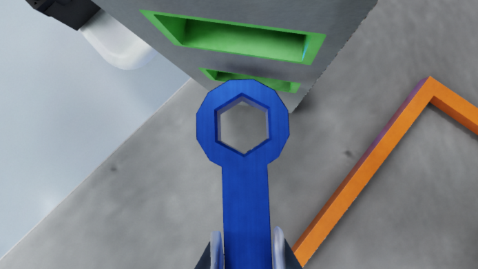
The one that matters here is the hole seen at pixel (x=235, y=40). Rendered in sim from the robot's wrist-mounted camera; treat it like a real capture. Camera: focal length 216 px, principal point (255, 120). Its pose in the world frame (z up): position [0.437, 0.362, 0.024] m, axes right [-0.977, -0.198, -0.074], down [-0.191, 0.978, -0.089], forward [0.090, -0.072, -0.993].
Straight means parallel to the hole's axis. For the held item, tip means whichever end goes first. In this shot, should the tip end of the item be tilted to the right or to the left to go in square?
It should be tilted to the right.
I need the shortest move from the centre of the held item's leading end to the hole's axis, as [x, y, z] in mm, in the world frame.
[-0.6, 0.0, 21.4]
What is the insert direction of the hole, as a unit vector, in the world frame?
[0.02, -1.00, 0.00]
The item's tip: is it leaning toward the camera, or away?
away
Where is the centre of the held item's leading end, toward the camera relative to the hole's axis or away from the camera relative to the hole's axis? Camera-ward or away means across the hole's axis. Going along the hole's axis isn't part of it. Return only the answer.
away
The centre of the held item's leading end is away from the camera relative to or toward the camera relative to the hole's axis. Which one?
away
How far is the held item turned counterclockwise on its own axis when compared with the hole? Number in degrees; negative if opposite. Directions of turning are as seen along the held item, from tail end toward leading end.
-6
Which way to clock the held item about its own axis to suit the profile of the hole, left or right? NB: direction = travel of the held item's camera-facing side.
left
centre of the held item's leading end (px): (241, 83)
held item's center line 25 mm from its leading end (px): (244, 157)
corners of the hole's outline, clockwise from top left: (152, 13), (312, 35), (301, 62), (181, 44)
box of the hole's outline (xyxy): [152, 13, 312, 62]
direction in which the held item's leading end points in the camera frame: [-0.05, -0.99, 0.10]
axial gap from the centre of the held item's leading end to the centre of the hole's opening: 5.1 mm
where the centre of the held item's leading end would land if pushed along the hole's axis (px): (244, 68)
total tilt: 13°
